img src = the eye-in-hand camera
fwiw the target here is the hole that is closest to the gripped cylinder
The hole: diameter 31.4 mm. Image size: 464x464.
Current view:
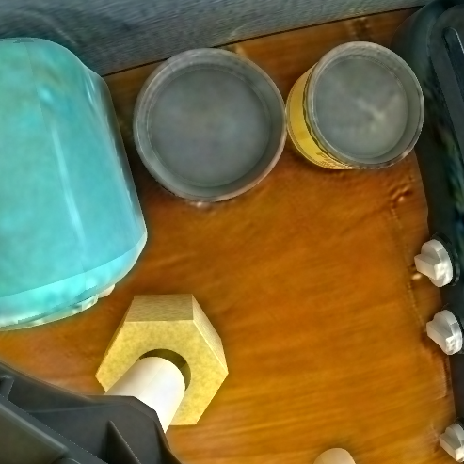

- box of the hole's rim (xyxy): [131, 348, 191, 402]
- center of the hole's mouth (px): (160, 376)
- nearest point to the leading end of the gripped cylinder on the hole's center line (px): (159, 387)
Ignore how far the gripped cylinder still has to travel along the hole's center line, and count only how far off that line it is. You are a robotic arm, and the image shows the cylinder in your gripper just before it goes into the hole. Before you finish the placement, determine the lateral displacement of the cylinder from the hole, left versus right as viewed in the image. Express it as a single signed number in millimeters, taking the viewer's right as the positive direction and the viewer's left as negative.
-2.3 mm
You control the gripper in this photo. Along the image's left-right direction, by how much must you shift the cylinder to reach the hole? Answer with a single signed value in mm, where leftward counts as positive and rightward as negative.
-2.3 mm
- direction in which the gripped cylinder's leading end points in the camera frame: [0.27, 0.04, 0.96]
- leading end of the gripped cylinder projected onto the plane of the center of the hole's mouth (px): (156, 373)
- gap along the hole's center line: 14.2 mm
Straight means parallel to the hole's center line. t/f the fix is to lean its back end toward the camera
false
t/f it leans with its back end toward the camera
true
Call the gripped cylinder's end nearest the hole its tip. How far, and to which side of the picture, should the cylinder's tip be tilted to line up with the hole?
11° to the left
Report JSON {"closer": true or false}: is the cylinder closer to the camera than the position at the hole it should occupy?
{"closer": true}
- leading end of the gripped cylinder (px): (155, 385)
